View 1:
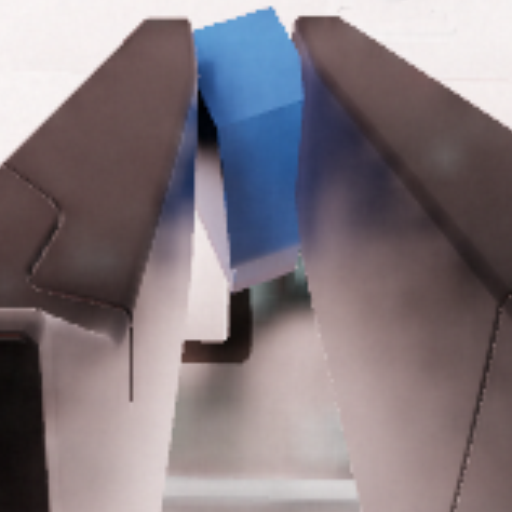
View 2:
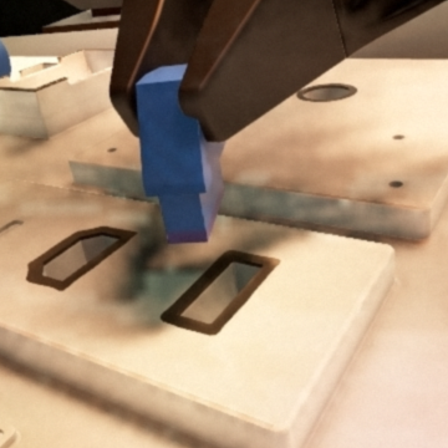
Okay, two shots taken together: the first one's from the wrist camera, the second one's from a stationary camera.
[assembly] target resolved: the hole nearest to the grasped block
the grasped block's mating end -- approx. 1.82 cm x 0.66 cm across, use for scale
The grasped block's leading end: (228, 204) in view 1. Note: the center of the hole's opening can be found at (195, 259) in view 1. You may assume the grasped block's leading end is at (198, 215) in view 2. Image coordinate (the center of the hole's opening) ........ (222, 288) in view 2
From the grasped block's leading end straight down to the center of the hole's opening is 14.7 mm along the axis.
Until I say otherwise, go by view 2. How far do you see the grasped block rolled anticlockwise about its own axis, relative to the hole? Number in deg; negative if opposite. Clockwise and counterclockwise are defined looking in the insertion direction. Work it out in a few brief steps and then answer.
Across its lower end, its midline runs from (180, 216) to (217, 214)
Matched to the hole, that would run from (183, 212) to (214, 218)
So it's rolled about 23° anticlockwise
Answer: +23
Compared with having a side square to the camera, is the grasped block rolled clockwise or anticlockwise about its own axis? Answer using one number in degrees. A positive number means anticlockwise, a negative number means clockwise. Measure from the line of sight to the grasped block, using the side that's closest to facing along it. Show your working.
Across its lower end, its midline runs from (180, 216) to (217, 214)
Square to the camera, that would run from (180, 219) to (217, 212)
So it's rolled about 16° clockwise
Answer: -16
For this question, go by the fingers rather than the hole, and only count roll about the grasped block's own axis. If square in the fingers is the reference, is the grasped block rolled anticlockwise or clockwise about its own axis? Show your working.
Across its lower end, its midline runs from (180, 216) to (217, 214)
Square in the fingers, that would run from (183, 213) to (214, 217)
So it's rolled about 20° anticlockwise
Answer: anticlockwise
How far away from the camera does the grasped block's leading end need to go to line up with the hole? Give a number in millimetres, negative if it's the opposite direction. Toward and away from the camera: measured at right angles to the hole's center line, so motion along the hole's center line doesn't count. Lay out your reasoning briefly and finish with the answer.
View 2: lower end at (198, 215), hole at (222, 288)
View 1: lower end at (228, 204), hole at (195, 259)
Let g be the gap along the axis, d the offset away from view 2's camera, and s the offset to the right in view 2
s ≈ -2.1 mm
In view 2 it looks 13.2 mm out along the axis: 0.82 g + 0.57 d + 0.01 s = 13.2
In view 1 it looks 5.7 mm out along the axis: 0.4 g - 0.7 d - 0.59 s = 5.7
Solving: g = 14.7 mm, d = 2.0 mm
Answer: -2.0
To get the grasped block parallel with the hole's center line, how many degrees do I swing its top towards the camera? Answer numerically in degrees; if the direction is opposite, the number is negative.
0
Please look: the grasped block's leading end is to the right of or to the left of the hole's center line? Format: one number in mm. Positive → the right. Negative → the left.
-2.1
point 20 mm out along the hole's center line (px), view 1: (201, 177)
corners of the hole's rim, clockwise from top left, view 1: (165, 180), (230, 182), (228, 342), (158, 339)
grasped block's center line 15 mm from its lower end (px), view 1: (238, 129)
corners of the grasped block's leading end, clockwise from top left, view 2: (190, 193), (224, 191), (207, 242), (168, 243)
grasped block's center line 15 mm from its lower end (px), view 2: (183, 136)
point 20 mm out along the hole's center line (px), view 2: (206, 191)
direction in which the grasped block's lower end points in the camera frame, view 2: [0.14, 0.89, 0.44]
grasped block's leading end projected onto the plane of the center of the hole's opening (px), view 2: (210, 284)
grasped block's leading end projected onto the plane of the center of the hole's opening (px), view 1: (221, 262)
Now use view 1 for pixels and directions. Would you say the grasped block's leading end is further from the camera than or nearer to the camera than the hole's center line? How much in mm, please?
nearer, 0.2 mm
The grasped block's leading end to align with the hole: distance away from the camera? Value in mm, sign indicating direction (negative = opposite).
+0.2
